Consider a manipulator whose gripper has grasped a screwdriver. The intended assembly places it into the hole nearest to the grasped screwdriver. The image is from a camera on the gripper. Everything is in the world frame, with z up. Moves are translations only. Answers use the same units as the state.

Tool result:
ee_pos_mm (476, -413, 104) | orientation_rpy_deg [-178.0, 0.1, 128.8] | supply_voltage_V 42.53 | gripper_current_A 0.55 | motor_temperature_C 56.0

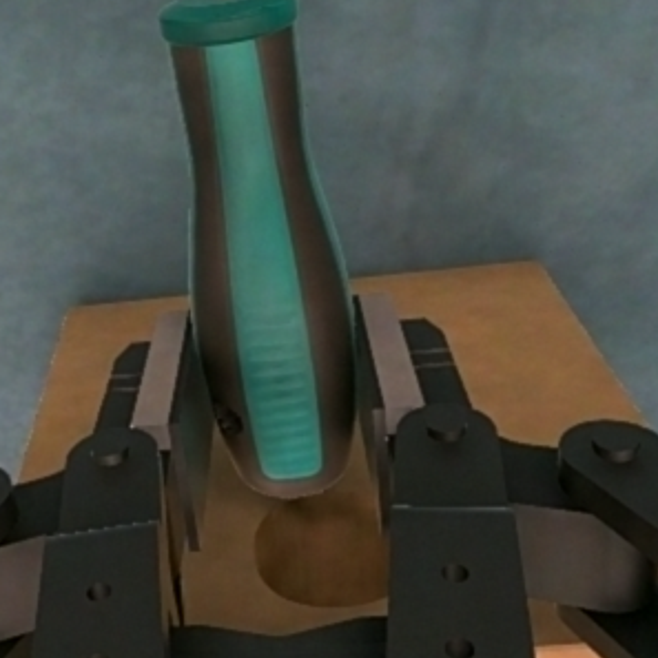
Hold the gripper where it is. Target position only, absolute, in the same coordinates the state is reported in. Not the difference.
(476, -413, 104)
